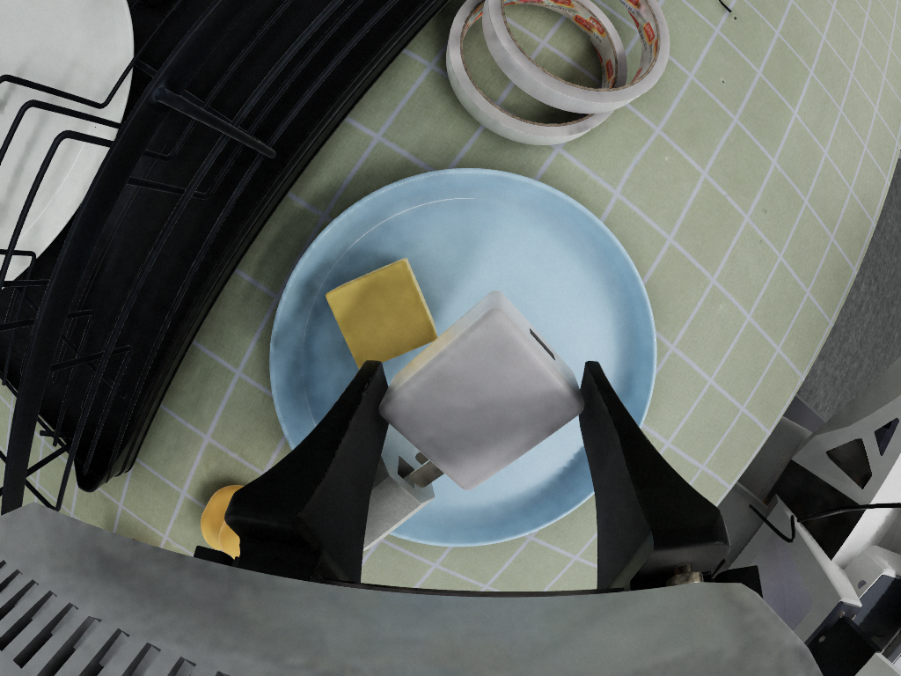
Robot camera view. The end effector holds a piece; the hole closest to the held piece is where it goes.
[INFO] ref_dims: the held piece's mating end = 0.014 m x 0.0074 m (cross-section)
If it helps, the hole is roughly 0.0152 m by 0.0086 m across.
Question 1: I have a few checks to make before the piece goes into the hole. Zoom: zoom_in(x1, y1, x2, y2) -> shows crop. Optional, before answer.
zoom_in(370, 370, 520, 520)
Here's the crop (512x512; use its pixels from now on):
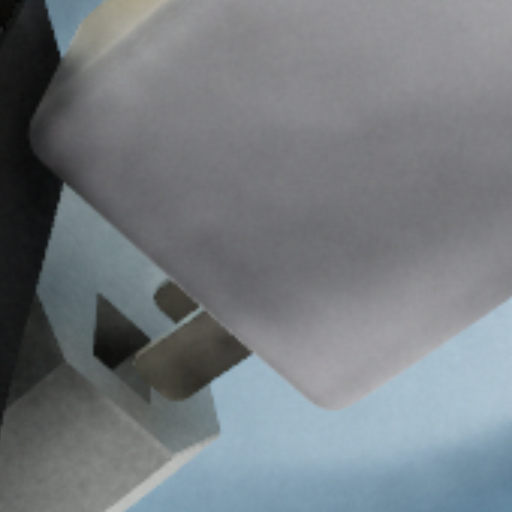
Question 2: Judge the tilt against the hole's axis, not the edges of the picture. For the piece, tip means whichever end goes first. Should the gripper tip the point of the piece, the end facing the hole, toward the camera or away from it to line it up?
Toward the camera
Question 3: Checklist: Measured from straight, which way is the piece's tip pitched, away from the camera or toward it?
The tip is pitched 13° away from the camera.
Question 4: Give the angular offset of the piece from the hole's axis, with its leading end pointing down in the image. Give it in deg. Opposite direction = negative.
-4
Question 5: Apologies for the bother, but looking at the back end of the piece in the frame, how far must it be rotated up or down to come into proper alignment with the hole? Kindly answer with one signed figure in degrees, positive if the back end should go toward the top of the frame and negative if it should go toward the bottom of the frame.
+4°
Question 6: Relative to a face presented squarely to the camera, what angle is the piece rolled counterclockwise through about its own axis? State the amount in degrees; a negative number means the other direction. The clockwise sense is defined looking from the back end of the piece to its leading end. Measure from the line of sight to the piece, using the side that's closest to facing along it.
23
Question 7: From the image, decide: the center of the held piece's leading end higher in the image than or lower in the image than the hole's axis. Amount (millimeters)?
lower, 2.8 mm
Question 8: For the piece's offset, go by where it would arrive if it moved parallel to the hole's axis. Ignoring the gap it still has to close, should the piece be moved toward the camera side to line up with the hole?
Yes
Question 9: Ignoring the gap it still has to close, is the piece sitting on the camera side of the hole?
No
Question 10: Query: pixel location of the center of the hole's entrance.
[123, 346]
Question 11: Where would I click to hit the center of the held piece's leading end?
[161, 348]
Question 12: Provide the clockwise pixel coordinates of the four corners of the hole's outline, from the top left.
[97, 291], [150, 338], [150, 405], [92, 354]
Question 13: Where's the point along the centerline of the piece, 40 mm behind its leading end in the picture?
[438, 145]
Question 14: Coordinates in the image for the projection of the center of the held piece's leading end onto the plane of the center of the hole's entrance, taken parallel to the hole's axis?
[144, 362]
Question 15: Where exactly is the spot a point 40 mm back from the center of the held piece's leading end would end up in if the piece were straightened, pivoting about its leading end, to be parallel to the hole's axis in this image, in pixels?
[436, 113]
